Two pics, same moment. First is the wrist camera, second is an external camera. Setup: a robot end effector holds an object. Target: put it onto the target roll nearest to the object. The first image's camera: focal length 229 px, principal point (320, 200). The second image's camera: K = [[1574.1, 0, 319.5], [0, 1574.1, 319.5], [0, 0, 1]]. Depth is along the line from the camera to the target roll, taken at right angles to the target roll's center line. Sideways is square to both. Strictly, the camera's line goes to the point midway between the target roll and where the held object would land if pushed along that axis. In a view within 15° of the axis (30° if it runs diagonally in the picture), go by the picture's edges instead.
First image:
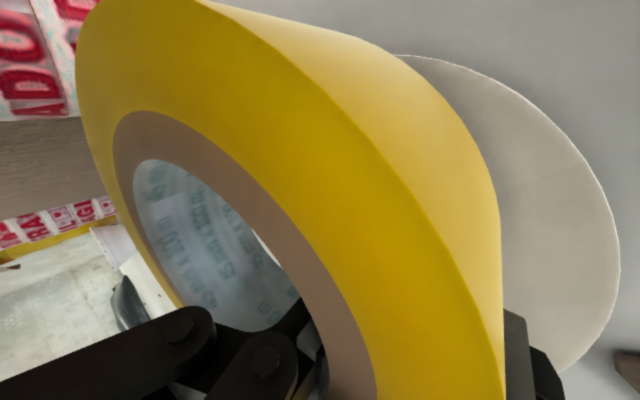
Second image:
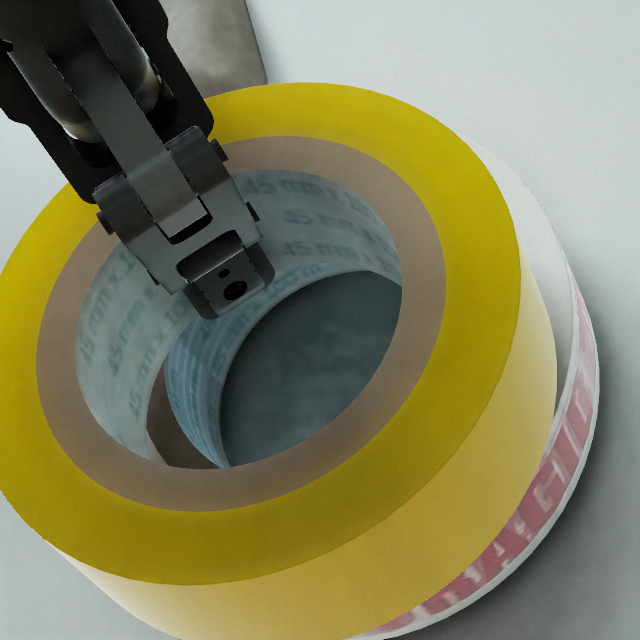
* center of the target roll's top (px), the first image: (360, 244)
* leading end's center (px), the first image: (301, 221)
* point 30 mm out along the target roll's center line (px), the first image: (316, 284)
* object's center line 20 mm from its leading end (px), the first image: (267, 249)
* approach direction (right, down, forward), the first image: [0.63, -0.33, 0.71]
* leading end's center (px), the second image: (293, 397)
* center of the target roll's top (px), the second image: (303, 340)
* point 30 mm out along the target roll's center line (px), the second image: (263, 291)
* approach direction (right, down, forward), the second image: [0.31, 0.41, 0.86]
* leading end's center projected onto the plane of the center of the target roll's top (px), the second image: (313, 419)
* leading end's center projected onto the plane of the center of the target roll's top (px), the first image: (324, 208)

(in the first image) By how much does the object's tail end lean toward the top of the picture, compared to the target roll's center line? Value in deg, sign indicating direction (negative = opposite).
-6

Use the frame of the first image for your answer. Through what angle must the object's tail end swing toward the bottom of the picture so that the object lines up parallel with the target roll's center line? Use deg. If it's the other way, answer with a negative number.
-6

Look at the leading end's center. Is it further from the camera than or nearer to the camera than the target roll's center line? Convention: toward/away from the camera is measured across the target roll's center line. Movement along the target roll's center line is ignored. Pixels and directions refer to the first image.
further
